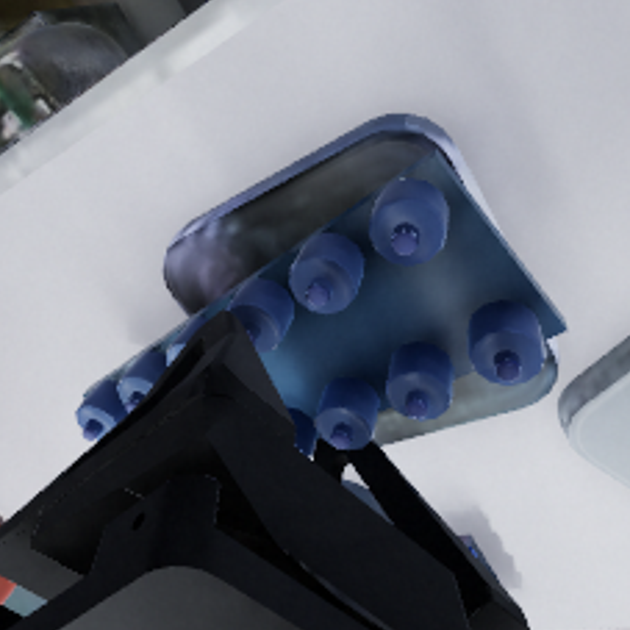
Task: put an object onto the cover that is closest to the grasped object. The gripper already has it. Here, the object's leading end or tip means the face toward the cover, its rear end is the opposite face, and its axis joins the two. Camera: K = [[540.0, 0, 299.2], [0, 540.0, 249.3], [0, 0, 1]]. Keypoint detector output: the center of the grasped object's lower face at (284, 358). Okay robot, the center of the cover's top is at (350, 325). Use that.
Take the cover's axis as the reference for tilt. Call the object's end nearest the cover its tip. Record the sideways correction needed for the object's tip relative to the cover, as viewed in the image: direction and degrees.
Left, 1.9°
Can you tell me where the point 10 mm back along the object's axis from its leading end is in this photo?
(275, 377)
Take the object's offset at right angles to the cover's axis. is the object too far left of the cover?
yes
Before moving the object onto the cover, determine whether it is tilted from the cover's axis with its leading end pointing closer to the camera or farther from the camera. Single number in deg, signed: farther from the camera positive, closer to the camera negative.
-0.9
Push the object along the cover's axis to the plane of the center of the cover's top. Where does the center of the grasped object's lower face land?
(295, 330)
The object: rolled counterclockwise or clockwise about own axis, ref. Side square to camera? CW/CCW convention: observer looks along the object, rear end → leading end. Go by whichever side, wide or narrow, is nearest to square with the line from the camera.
clockwise
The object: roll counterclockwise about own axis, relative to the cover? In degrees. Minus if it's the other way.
8.5
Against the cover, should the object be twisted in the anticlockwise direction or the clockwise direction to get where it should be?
clockwise
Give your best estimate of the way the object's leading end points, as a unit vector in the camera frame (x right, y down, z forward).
[0.26, -0.46, 0.85]
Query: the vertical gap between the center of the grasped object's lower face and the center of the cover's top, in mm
16.4
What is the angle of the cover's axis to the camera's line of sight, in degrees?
36.3
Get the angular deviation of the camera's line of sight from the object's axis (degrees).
42.7
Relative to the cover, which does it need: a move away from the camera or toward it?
toward
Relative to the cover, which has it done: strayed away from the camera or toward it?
away
